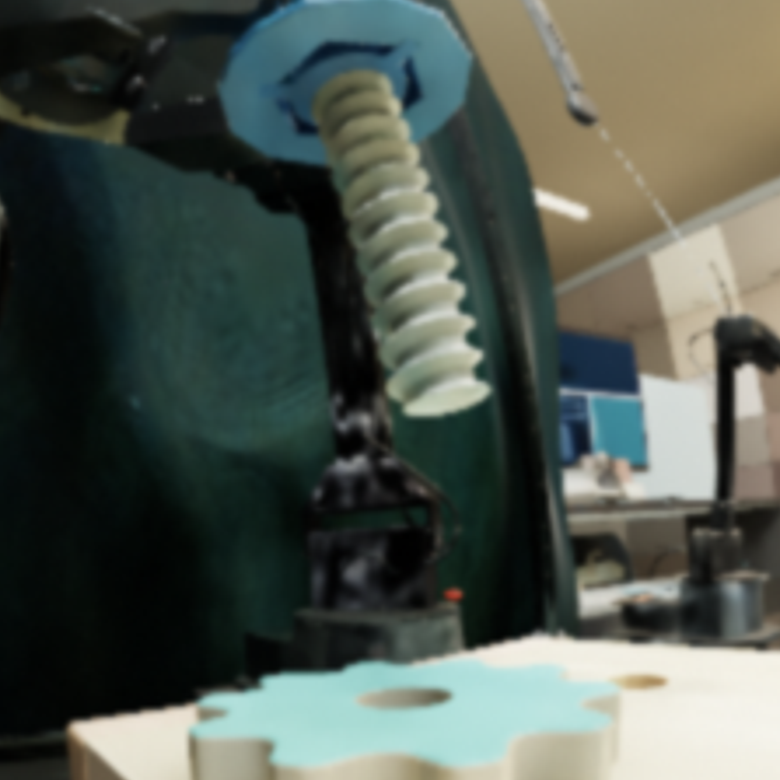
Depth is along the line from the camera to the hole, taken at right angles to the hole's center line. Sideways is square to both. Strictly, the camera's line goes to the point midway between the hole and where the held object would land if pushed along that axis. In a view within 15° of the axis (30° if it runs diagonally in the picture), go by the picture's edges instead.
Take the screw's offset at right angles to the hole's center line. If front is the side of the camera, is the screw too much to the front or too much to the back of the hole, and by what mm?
Too much to the front, 5.4 mm.
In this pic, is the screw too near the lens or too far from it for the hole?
Too near
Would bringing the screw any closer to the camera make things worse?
Yes
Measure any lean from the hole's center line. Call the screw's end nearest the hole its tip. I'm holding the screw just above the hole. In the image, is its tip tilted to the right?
Yes
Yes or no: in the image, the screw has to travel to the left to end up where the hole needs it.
Yes
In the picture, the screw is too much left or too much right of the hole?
Too much right
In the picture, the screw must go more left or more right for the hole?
More left
